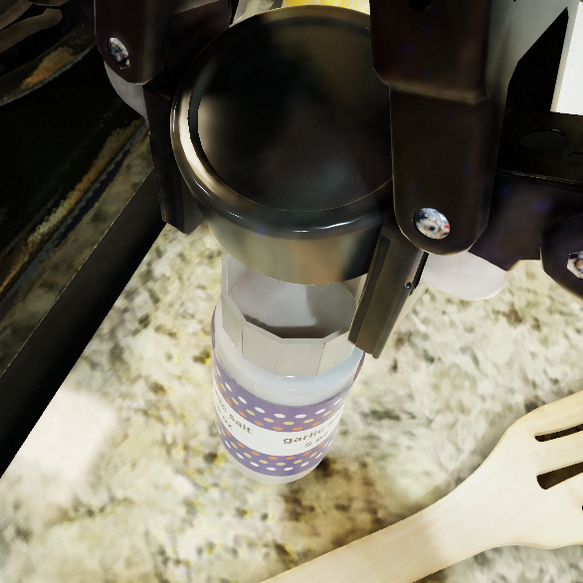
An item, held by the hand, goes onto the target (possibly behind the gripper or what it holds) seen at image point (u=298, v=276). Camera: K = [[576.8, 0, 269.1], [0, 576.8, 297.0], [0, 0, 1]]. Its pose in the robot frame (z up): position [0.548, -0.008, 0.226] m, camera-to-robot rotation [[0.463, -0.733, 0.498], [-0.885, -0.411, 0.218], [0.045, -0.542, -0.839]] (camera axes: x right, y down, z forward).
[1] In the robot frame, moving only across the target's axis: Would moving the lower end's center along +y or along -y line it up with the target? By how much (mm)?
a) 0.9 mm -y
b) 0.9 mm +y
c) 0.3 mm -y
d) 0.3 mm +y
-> b
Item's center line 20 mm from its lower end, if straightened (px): (326, 92)
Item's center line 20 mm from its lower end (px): (306, 111)
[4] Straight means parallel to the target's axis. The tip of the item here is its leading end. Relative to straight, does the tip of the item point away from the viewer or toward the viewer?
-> away
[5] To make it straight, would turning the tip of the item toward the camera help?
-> Yes
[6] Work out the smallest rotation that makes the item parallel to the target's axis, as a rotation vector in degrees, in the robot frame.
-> [3, 15, 0]
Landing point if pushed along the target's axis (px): (297, 285)
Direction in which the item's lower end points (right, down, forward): [0.12, 0.36, 0.93]
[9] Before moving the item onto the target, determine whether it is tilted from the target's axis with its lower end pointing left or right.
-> Right
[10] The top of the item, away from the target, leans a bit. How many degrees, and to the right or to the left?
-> 8° to the left
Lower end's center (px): (313, 179)
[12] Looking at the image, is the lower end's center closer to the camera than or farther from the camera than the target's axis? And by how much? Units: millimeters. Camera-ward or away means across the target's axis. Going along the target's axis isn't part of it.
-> Closer, 2.8 mm
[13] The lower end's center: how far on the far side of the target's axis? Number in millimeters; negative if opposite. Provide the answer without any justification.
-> -2.8
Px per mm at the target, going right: 4.0
